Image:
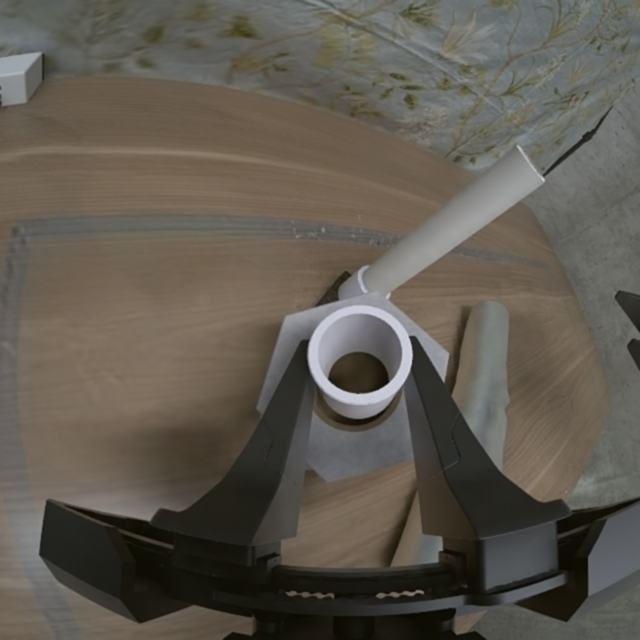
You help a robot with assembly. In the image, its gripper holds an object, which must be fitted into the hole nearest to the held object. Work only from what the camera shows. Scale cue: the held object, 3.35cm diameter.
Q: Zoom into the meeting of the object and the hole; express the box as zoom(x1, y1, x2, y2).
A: zoom(260, 260, 460, 460)
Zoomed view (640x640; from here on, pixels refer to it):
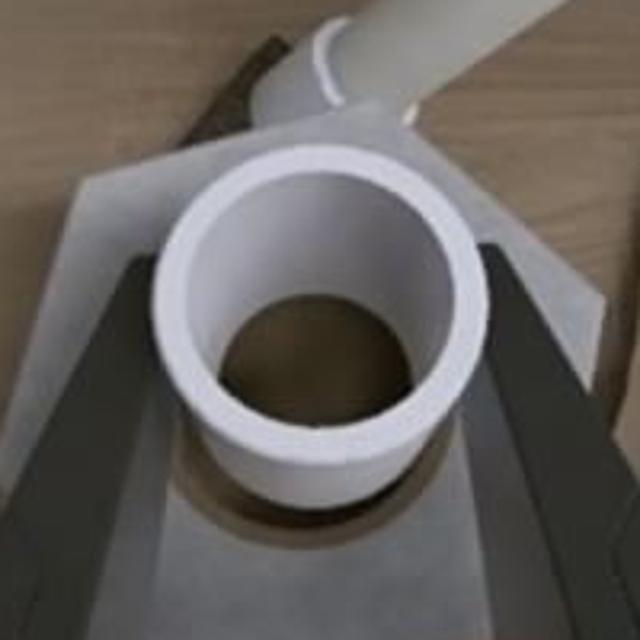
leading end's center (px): (314, 386)
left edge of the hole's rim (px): (163, 395)

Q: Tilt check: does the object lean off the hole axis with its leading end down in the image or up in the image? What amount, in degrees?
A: 4 degrees down

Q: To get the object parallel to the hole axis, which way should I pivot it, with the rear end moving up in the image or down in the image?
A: down
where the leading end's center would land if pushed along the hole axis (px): (314, 389)
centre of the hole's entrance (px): (301, 392)
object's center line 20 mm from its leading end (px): (317, 348)
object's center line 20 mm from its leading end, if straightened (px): (316, 361)
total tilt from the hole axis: 4 degrees
